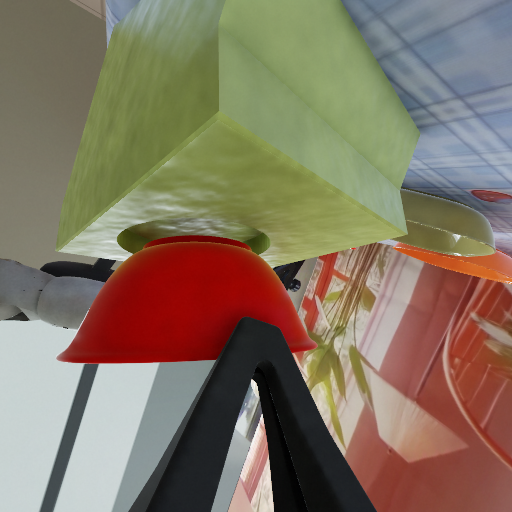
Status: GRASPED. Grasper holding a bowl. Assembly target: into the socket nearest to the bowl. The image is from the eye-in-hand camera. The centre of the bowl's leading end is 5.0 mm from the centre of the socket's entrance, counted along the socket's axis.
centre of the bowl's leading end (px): [199, 252]
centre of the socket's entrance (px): [197, 246]
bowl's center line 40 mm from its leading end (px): [197, 332]
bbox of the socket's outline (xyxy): [117, 218, 270, 264]
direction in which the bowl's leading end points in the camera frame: [-0.03, -0.97, 0.25]
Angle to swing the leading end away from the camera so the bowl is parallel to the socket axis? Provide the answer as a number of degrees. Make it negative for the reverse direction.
+0.6
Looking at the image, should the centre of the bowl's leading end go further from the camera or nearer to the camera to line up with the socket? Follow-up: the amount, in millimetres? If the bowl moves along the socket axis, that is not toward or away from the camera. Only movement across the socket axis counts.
further, 6.7 mm
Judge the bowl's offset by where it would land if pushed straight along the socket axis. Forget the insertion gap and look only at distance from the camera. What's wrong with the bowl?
Too close to the camera.
